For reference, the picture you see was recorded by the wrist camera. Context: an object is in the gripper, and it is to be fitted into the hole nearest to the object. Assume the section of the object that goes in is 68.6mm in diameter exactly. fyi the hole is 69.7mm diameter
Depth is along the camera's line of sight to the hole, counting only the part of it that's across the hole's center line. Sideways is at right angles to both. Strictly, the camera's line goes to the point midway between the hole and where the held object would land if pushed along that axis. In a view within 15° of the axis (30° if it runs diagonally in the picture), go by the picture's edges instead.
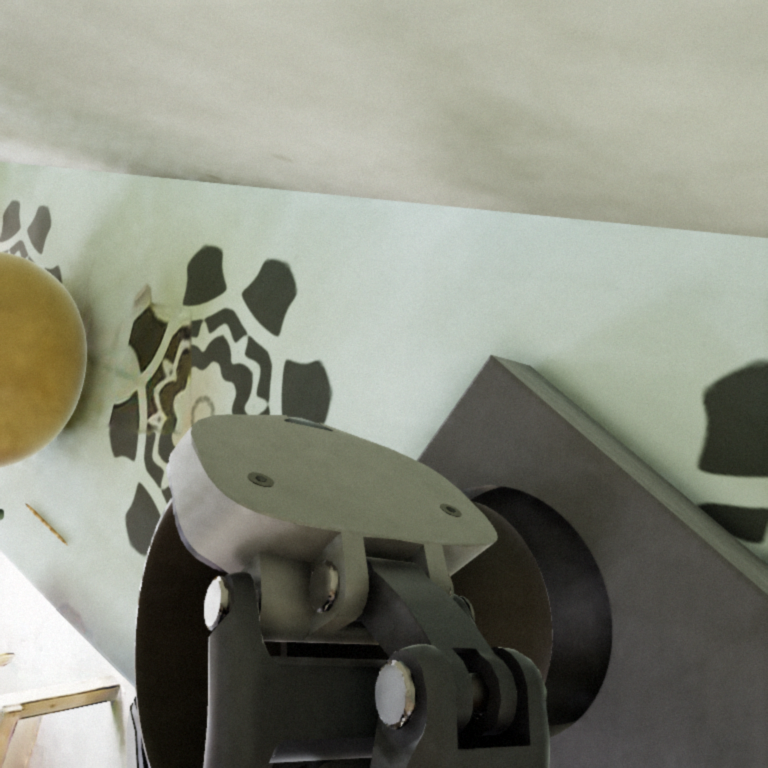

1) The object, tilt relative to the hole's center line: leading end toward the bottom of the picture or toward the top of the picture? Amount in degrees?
Down, 6°
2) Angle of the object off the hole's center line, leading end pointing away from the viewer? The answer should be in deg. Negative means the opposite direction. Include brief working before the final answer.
Leading end at (463, 614)
50 mm back along its center line: (315, 630)
If it were straight, that would be at (342, 646)
The difference has a component of 26.4 px away from the viewer
At about 3.08 px/mm, that's 26.4 / 3.08 = 8.6 mm
Its tail end leans asin(8.6 / 50) = 10° that way, so its leading end points toward the viewer
=> -10
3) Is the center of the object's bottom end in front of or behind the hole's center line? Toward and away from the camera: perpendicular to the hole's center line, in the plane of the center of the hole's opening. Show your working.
Leading end at (463, 614), hole at (491, 609)
Gap along the axis ≈ 5.8 mm
Pushed straight in, it lands at (474, 611)
Its miss has a component of 17.1 px away from the viewer
Scale that way ≈ 2.93 px/mm
Offset = 17.1 / 2.93 = 5.8 mm
=> Behind
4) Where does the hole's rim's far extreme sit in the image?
(400, 633)
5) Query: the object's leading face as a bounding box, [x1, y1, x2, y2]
[392, 501, 555, 738]
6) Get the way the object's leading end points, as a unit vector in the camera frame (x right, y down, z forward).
[0.77, 0.13, 0.62]
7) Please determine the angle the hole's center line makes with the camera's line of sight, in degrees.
32°
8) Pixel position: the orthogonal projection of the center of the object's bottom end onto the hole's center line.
(480, 612)
